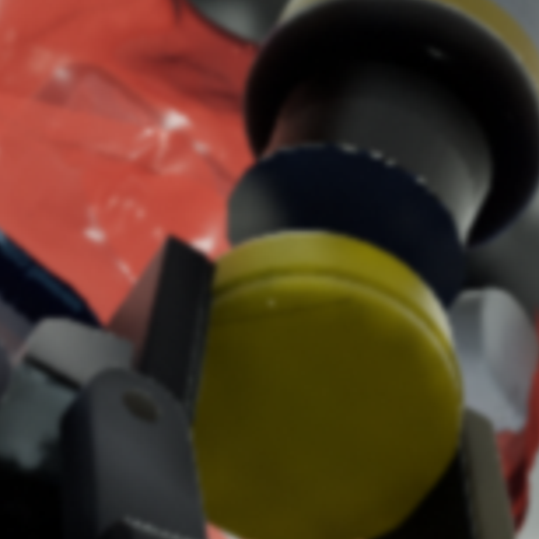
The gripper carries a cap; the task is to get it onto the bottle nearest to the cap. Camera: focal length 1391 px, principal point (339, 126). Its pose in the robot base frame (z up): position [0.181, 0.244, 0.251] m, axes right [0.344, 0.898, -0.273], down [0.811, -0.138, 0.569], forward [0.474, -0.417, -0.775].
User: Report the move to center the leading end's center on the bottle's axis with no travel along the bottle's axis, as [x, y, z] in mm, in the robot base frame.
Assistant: [-4.1, 1.1, 0.0]
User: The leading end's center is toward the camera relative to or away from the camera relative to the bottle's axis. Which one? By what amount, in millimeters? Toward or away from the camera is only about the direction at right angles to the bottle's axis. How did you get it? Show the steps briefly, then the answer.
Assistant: Leading end at (306, 364), bottle at (343, 247)
Gap along the axis ≈ 19.5 mm
Pushed straight on, it lands at (345, 269)
Its miss has a component of 19.8 px away from the camera
Scale that way ≈ 5.01 px/mm
Offset = 19.8 / 5.01 = 4.0 mm
So: away, 4.0 mm
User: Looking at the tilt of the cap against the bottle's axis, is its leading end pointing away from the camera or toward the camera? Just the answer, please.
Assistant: away
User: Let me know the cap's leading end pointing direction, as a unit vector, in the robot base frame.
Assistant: [0.14, -0.34, -0.93]
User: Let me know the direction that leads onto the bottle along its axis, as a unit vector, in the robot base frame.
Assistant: [0.00, 0.00, -1.00]
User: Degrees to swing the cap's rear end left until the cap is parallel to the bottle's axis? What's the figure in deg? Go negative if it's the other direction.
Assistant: 11
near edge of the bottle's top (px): (380, 157)
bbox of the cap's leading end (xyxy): [158, 231, 453, 486]
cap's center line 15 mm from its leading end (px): (304, 428)
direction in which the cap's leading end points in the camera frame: [0.00, -0.37, 0.93]
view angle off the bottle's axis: 44 deg
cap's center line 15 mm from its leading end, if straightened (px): (271, 447)
